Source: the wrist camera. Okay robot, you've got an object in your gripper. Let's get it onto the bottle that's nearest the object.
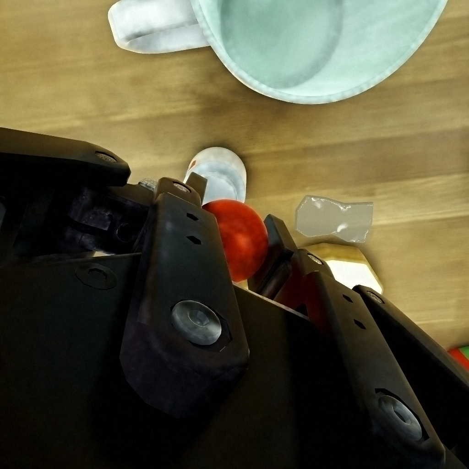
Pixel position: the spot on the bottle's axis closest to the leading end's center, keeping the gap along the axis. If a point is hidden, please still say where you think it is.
(206, 227)
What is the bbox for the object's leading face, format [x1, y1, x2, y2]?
[182, 198, 266, 278]
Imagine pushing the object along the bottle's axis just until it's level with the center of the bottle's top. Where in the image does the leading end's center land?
(226, 211)
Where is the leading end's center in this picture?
(225, 240)
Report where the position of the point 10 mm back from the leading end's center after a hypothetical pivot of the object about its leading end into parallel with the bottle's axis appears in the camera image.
(224, 252)
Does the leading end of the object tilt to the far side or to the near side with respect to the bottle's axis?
far side
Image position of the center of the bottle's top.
(212, 200)
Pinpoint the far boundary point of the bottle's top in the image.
(209, 224)
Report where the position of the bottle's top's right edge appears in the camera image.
(236, 204)
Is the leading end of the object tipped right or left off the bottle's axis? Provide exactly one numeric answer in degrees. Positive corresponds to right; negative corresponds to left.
-3
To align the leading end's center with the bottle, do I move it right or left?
left
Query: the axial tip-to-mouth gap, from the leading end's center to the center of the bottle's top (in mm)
33
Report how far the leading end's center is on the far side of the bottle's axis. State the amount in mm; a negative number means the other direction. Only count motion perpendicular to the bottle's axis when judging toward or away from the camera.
4
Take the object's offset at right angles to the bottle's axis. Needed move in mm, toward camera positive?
4 mm
